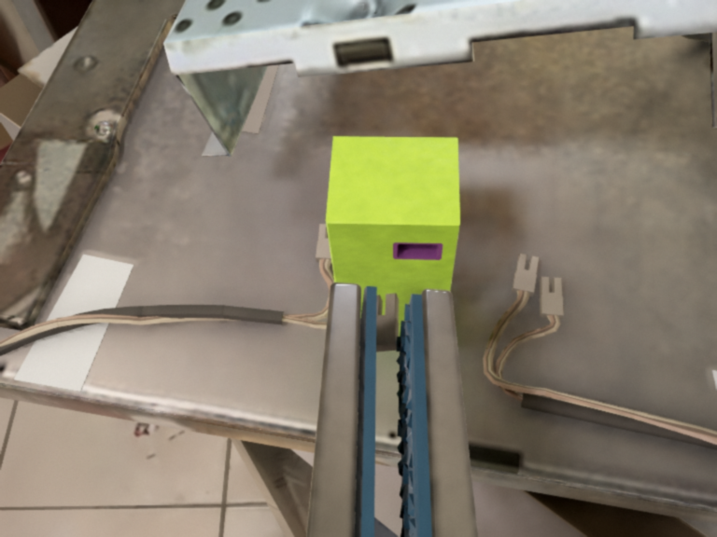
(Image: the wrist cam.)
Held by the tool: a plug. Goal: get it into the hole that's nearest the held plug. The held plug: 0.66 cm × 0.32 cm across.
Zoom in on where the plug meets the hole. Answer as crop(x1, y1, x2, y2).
crop(310, 210, 500, 400)
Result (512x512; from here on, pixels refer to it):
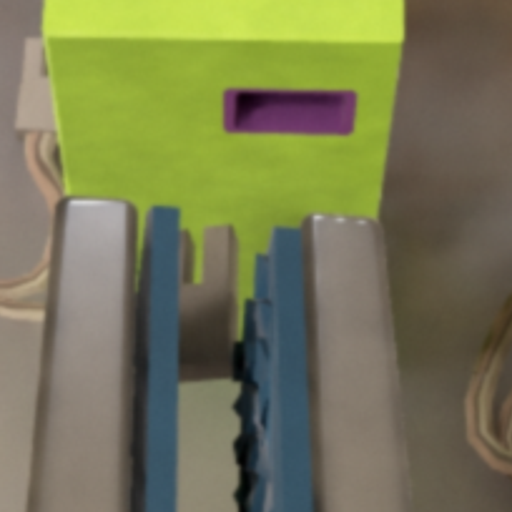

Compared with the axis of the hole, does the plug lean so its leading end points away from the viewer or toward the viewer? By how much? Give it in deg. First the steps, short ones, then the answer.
If it were straight, the plug would be seen about 62° from end-on
It's seen about 57° from end-on
Its back end leans 62 - 57 = 5° toward the viewer, so its leading end points away from the viewer
Answer: away, 5°

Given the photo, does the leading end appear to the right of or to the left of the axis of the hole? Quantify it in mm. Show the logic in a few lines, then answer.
Leading end at (199, 236), hole at (289, 112)
Gap along the axis ≈ 12.5 mm
Pushed straight in, it lands at (204, 110)
Its miss has a component of 85.2 px to the left
Scale that way ≈ 11.43 px/mm
Offset = 85.2 / 11.43 = 7.5 mm
Answer: left, 7.5 mm

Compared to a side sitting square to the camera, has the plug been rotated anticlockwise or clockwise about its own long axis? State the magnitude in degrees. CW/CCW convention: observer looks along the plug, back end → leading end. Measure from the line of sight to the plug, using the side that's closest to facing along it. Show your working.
Across its leading end, its midline runs from (164, 240) to (235, 232)
Square to the camera, that would run from (162, 234) to (236, 237)
So it's rolled about 16° anticlockwise
Answer: anticlockwise, 16°

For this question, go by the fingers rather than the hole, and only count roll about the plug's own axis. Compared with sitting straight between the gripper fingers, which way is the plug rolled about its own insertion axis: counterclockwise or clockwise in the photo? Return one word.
counterclockwise

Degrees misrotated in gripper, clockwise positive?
-21°

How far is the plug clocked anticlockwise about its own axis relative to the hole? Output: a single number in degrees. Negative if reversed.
14

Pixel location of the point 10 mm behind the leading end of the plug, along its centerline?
(195, 339)

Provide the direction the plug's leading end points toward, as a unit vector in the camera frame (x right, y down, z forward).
[0.06, -0.82, 0.58]

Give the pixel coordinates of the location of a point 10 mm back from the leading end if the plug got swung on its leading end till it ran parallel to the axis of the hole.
(195, 344)

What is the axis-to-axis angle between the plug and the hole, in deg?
5°
